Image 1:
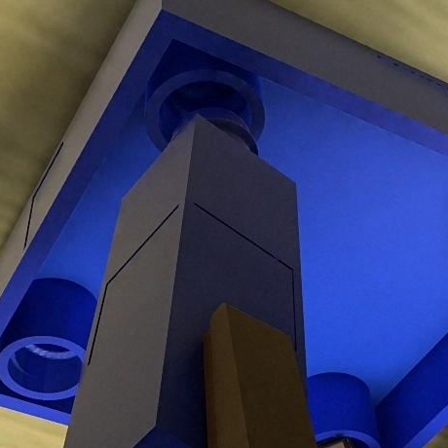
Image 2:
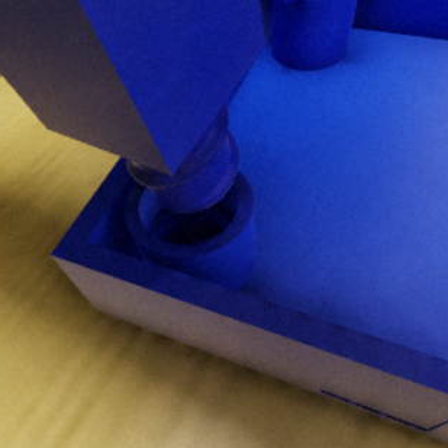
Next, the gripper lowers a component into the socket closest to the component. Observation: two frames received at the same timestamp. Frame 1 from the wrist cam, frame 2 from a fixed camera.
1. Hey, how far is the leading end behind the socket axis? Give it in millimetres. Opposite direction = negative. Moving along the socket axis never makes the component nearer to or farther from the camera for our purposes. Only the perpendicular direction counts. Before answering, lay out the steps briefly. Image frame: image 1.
Image 1: leading end at (212, 140), socket at (204, 119)
Image 2: leading end at (194, 178), socket at (188, 202)
Let g be the gap along the axis, d the offset away from image 1's camera, and s the offset to the right in image 1
s ≈ 1.7 mm
In image 1 it looks 5.5 mm out along the axis: 0.59 g + 0.81 d = 5.5
In image 2 it looks 2.5 mm across the axis (right is positive): 1.0 d + 0.1 s = 2.5
Solving: g = 6.1 mm, d = 2.3 mm
=> 2.3

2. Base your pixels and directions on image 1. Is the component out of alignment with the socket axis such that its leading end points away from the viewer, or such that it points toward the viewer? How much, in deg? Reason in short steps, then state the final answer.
Leading end at (212, 140)
50 mm back along its center line: (201, 251)
If it were straight, that would be at (218, 279)
The difference has a component of 26.5 px toward the viewer
At about 3.31 px/mm, that's 26.5 / 3.31 = 8.0 mm
Its back end leans asin(8.0 / 50) = 9° that way, so its leading end points away from the viewer
=> away, 9 degrees

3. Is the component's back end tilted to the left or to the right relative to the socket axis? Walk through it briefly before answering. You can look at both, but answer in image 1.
Leading end at (212, 140)
50 mm back along its center line: (201, 251)
If it were straight, that would be at (218, 279)
The difference has a component of 15.7 px to the left
At about 4.61 px/mm, that's 15.7 / 4.61 = 3.4 mm
Its back end leans asin(3.4 / 50) = 4° that way, so its leading end points to the right
=> left

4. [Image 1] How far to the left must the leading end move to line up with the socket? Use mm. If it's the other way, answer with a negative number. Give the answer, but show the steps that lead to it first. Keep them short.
Leading end at (212, 140), socket at (204, 119)
Gap along the axis ≈ 6.1 mm
Pushed straight in, it lands at (211, 126)
Its miss has a component of 6.6 px to the right
Scale that way ≈ 3.81 px/mm
Offset = 6.6 / 3.81 = 1.7 mm
=> 1.7
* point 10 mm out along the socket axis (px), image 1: (205, 142)
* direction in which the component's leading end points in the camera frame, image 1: [0.04, -0.49, 0.87]
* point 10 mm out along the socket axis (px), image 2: (181, 173)
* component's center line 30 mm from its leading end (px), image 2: (141, 63)
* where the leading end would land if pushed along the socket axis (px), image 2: (197, 196)
